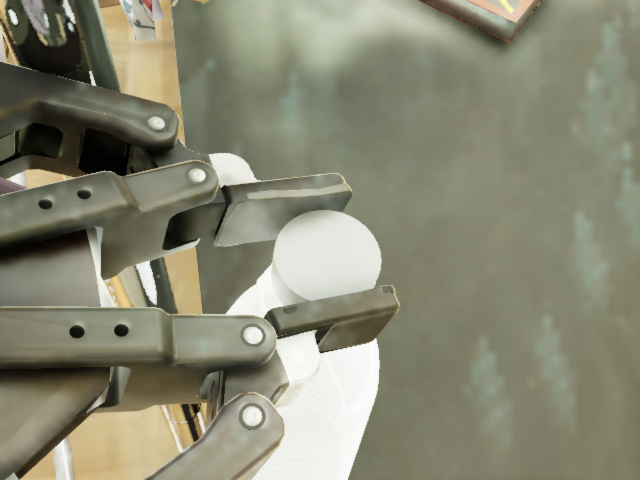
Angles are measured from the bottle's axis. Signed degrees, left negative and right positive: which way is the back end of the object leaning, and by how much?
+4°
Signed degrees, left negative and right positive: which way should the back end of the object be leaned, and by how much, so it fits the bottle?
-4°
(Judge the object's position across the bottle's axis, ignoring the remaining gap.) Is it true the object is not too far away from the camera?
No
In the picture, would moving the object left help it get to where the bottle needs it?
Yes
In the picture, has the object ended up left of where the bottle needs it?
No
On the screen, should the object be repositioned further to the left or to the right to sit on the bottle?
It should be repositioned further to the left.
